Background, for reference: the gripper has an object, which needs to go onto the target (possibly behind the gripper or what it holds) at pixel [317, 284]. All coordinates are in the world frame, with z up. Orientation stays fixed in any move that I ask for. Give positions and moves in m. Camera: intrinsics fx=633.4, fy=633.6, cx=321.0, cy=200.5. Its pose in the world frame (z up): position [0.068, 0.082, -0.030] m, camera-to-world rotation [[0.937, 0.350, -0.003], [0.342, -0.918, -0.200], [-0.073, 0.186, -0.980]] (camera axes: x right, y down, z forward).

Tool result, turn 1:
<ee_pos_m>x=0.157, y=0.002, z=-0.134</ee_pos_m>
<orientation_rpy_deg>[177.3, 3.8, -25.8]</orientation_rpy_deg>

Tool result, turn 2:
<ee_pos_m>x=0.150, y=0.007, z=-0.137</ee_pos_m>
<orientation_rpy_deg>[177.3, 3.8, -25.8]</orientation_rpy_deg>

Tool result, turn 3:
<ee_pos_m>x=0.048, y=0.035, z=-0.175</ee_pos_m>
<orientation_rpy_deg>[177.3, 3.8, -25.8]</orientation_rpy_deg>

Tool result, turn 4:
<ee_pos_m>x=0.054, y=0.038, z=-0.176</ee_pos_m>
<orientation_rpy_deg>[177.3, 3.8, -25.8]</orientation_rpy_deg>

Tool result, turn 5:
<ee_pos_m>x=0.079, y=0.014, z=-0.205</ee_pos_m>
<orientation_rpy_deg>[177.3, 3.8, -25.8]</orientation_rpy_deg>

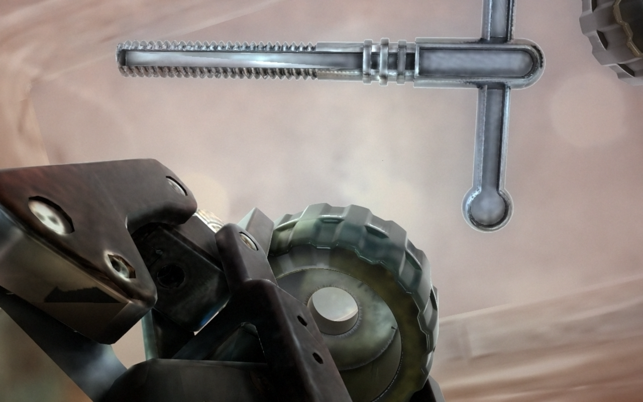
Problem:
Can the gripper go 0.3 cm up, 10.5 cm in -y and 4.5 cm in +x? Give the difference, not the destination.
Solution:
x=0.045, y=-0.105, z=0.003
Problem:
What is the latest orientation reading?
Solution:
[177.3, 3.8, -25.8]
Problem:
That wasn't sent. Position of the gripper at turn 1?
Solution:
x=0.157, y=0.002, z=-0.134
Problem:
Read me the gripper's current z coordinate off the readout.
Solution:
-0.205 m
